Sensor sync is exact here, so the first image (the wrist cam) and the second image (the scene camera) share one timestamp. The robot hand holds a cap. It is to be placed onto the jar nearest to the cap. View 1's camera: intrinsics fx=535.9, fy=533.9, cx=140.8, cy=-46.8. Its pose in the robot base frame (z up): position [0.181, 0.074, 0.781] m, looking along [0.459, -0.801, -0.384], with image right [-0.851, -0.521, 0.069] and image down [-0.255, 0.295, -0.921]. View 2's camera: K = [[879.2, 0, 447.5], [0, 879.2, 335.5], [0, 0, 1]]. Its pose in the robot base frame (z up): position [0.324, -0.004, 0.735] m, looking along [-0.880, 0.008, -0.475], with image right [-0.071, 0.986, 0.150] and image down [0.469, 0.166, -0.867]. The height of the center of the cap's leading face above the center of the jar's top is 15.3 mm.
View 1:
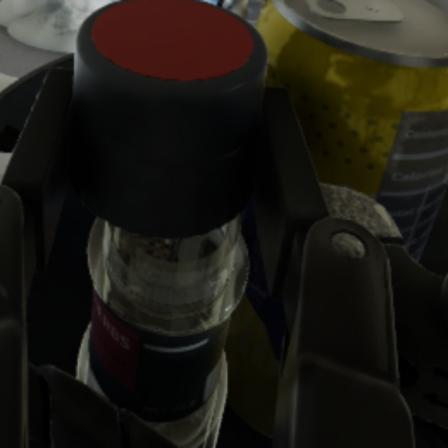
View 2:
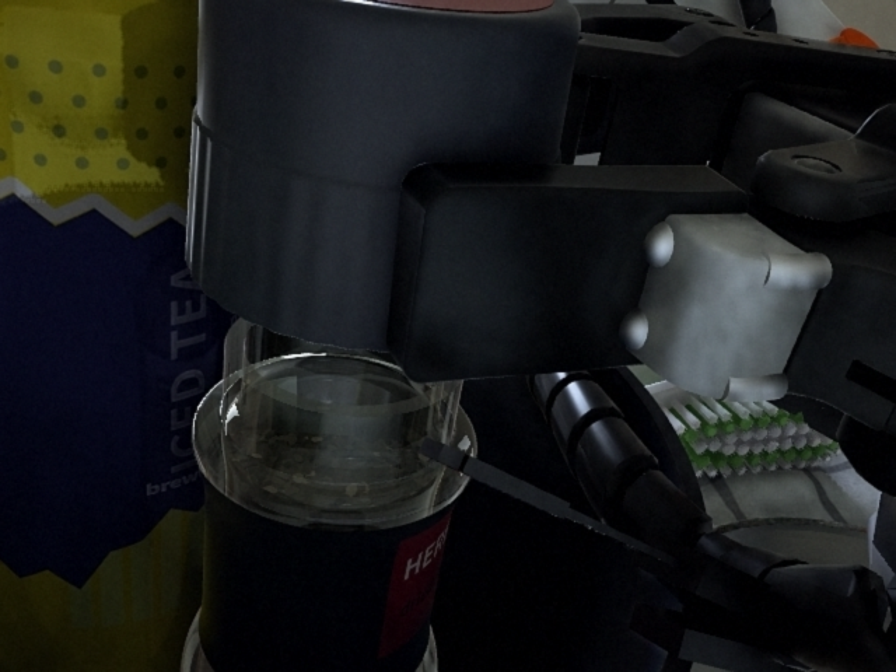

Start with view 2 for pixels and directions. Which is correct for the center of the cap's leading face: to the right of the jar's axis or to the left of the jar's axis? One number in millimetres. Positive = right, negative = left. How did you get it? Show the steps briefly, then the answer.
Bottom at [368, 261], jar at [347, 348]
Gap along the axis ≈ 15.3 mm
Pushed straight on, it lands at [356, 364]
Its miss has a component of 10.4 px right
Scale that way ≈ 7.38 px/mm
Offset = 10.4 / 7.38 = 1.4 mm
Answer: +1.4
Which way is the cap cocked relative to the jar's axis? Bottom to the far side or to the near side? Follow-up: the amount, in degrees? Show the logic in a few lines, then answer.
If it were straight, the cap would be seen about 66° from end-on
It's seen about 65° from end-on
Its top leans 66 - 65 = 1° to the near side, so its bottom points to the far side
Answer: far side, 1°
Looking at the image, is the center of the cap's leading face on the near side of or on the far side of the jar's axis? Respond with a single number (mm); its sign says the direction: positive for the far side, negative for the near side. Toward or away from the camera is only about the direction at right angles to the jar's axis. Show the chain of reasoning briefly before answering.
View 2: bottom at [368, 261], jar at [347, 348]
View 1: bottom at [160, 159], jar at [173, 209]
Let g be the gap along the axis, d the offset away from view 2's camera, and s the offset to the right in view 2
s ≈ 1.4 mm
In view 2 it looks 11.2 mm out along the axis: 0.87 g + 0.5 d = 11.2
In view 1 it looks -4.3 mm across the axis (right is positive): 0.96 d - 0.28 s = -4.3
Solving: g = 15.2 mm, d = -4.1 mm
Answer: -4.1
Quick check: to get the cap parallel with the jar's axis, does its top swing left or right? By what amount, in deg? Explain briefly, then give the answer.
Bottom at [368, 261]
30 mm back along its center line: [393, 13]
If it were straight, that would be at [397, 13]
The difference has a component of 4.5 px left
At about 9.19 px/mm, that's 4.5 / 9.19 = 0.5 mm
Its top leans asin(0.5 / 30) = 1° that way, so its bottom points right
Answer: right, 1°
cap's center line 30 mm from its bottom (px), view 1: [170, 49]
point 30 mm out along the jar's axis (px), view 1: [185, 111]
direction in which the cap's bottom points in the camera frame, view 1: [-0.06, 0.93, 0.36]
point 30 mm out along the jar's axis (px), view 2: [371, 136]
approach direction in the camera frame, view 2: [-0.15, 0.87, 0.47]
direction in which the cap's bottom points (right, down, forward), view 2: [-0.13, 0.86, 0.49]
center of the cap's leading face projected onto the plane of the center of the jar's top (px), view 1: [155, 207]
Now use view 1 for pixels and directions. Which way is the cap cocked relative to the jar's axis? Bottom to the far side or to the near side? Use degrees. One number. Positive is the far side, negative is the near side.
-1
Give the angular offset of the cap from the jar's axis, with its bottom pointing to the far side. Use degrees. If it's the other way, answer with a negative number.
-1
